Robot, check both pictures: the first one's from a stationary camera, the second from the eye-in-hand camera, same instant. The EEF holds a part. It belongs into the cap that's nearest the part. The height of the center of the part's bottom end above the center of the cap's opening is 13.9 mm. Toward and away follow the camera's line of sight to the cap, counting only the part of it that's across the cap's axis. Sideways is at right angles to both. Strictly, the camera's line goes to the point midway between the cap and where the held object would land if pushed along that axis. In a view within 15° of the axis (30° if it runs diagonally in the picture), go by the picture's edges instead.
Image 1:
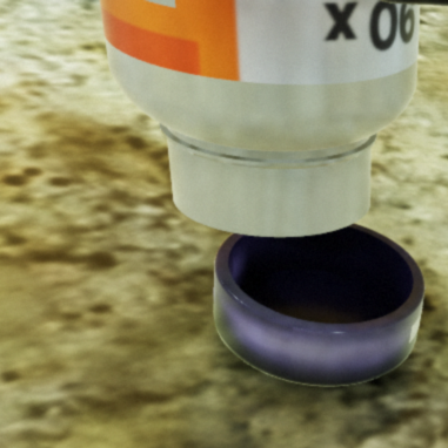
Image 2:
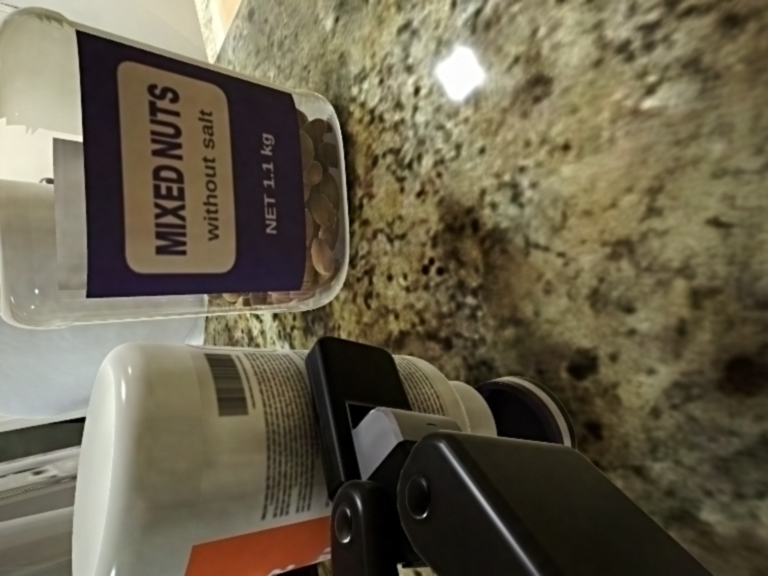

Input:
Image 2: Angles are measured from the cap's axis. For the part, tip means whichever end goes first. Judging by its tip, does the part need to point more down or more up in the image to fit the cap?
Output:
up
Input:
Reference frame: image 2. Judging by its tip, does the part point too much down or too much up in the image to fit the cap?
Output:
down
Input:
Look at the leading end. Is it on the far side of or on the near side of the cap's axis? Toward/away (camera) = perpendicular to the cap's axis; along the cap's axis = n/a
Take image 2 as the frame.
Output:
Far side
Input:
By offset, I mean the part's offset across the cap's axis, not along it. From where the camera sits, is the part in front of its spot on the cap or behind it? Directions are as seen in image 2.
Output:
behind
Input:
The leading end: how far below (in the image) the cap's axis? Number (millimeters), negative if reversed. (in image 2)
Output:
-8
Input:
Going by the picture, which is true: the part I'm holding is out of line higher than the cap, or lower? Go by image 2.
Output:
higher
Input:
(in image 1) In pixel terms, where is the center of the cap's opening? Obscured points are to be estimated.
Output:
[323, 269]
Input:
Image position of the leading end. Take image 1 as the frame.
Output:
[274, 197]
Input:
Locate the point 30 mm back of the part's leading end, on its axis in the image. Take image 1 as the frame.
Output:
[266, 27]
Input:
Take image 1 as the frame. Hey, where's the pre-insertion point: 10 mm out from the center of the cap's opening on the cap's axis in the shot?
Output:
[327, 225]
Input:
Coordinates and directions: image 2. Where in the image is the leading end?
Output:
[454, 433]
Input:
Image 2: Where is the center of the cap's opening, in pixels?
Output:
[502, 440]
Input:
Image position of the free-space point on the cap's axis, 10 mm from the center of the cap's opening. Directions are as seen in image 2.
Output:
[484, 448]
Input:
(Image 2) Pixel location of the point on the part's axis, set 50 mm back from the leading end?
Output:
[328, 447]
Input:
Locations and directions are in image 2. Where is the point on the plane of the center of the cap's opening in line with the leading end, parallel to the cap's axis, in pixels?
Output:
[479, 423]
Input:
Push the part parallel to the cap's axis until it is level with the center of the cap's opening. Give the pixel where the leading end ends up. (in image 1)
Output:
[270, 261]
